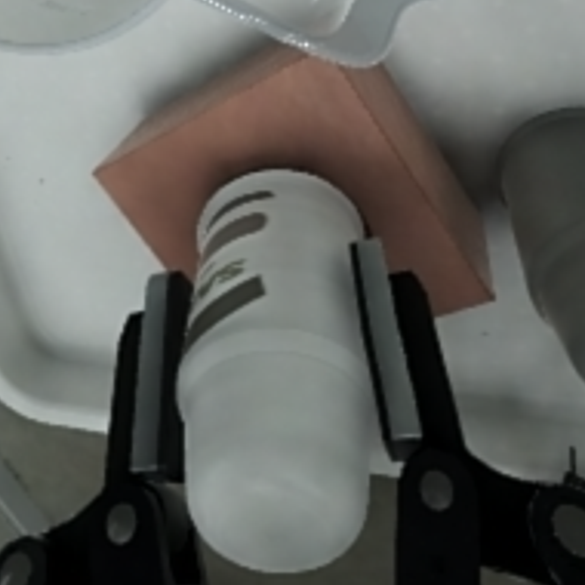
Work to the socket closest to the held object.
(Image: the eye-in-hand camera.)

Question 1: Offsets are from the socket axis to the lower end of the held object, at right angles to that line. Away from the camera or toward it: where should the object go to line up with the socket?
Away from it

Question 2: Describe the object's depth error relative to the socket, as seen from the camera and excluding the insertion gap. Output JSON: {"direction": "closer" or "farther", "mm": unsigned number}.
{"direction": "closer", "mm": 6.7}

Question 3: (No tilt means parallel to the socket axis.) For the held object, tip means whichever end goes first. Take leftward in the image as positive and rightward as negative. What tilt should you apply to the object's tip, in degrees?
-11.9°

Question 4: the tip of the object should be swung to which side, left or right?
right

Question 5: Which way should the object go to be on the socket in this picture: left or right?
right

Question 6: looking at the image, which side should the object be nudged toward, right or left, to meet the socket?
right

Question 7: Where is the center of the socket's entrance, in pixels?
[286, 242]

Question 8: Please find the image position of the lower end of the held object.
[280, 236]

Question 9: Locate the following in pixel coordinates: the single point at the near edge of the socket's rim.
[310, 173]

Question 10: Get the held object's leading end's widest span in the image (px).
162

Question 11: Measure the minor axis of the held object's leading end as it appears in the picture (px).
130

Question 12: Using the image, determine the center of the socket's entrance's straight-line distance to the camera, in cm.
17.4 cm

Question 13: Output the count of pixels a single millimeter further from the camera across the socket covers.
2.8

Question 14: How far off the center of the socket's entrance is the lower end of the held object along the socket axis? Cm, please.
0.67 cm

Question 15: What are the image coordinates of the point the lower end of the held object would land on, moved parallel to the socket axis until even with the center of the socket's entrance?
[285, 221]

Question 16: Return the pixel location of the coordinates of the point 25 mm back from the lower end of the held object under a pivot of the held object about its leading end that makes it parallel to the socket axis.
[256, 303]

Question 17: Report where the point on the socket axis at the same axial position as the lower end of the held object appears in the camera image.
[281, 257]

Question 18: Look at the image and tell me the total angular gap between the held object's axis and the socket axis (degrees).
12.2
